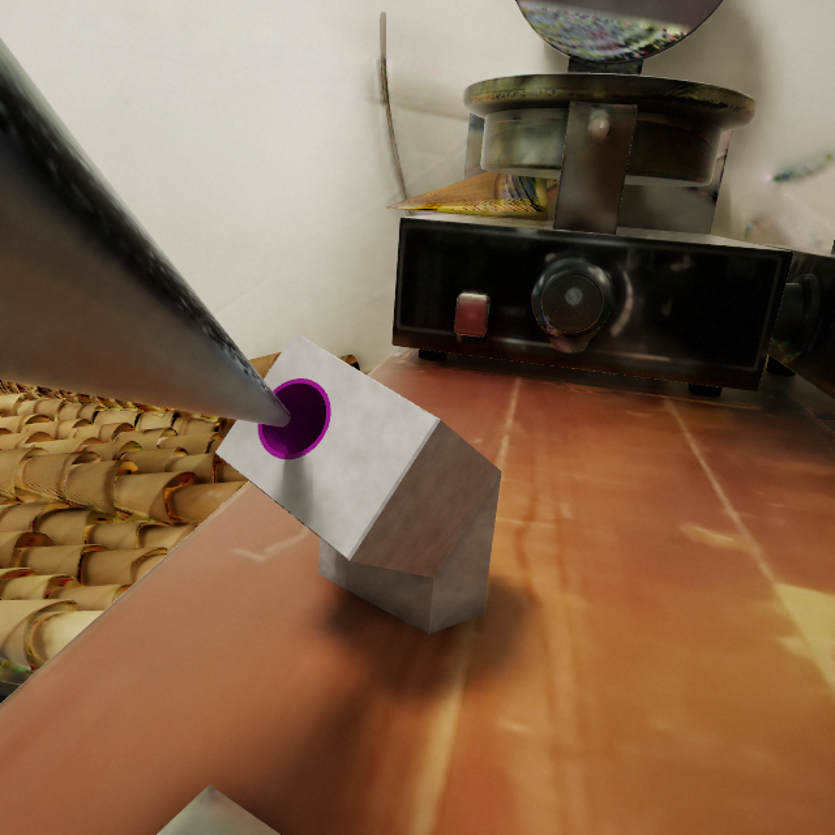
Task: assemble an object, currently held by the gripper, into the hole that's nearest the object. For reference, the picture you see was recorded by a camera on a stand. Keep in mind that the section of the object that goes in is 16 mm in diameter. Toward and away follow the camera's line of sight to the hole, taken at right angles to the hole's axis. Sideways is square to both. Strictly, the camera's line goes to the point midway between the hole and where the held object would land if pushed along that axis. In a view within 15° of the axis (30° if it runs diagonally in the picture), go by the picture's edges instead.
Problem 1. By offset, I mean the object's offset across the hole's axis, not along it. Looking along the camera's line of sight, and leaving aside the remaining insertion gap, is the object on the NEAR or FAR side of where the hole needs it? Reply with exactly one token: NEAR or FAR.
NEAR

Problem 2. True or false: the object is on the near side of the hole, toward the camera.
True
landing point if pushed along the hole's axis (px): (296, 425)

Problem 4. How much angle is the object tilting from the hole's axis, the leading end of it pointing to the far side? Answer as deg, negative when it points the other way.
0
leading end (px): (287, 421)
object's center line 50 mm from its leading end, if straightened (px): (113, 331)
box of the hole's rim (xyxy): [262, 383, 326, 454]
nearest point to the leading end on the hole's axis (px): (284, 413)

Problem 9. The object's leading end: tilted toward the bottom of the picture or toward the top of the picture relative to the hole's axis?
down
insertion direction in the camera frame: [0.37, 0.29, 0.88]
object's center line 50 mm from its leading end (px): (119, 322)
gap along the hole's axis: 3.7 mm
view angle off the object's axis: 37°
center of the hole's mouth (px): (293, 418)
